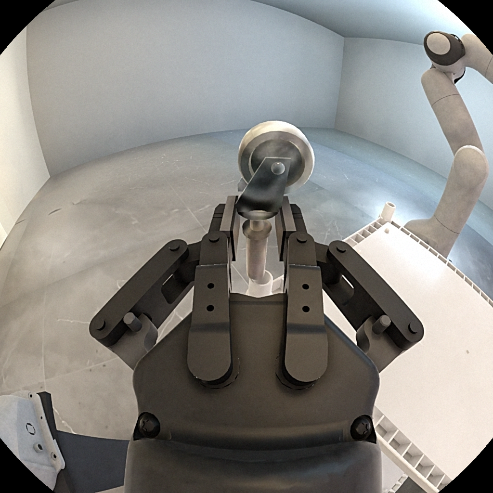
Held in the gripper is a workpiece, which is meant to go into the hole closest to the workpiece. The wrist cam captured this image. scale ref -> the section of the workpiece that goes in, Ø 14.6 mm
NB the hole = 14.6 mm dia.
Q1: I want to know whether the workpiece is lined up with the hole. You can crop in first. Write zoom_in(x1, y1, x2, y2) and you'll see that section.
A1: zoom_in(230, 200, 330, 300)
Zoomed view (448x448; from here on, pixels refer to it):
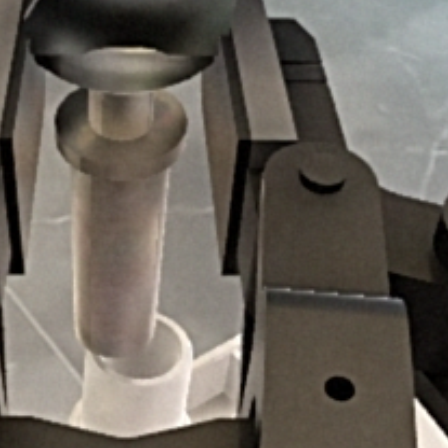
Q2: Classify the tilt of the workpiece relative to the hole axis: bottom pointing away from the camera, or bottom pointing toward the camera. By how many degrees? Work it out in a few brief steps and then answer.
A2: Bottom at (114, 333)
50 mm back along its center line: (126, 136)
If it were straight, that would be at (133, 110)
The difference has a component of 24.6 px toward the camera
At about 3.92 px/mm, that's 24.6 / 3.92 = 6.3 mm
Its top leans asin(6.3 / 50) = 7° that way, so its bottom points away from the camera
Final answer: away, 7°
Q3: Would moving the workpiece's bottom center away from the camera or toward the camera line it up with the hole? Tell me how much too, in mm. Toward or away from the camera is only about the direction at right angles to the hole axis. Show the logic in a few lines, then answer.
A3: Bottom at (114, 333), hole at (140, 346)
Gap along the axis ≈ 3.8 mm
Pushed straight in, it lands at (113, 346)
Its miss has a component of 2.7 px toward the camera
Scale that way ≈ 3.99 px/mm
Offset = 2.7 / 3.99 = 0.7 mm
Final answer: away, 0.7 mm
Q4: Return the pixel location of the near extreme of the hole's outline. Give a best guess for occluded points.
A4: (137, 377)
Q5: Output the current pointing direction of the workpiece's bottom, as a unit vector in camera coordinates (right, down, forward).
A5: [0.00, 0.67, 0.74]
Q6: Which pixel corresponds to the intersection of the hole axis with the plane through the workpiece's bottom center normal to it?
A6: (141, 333)
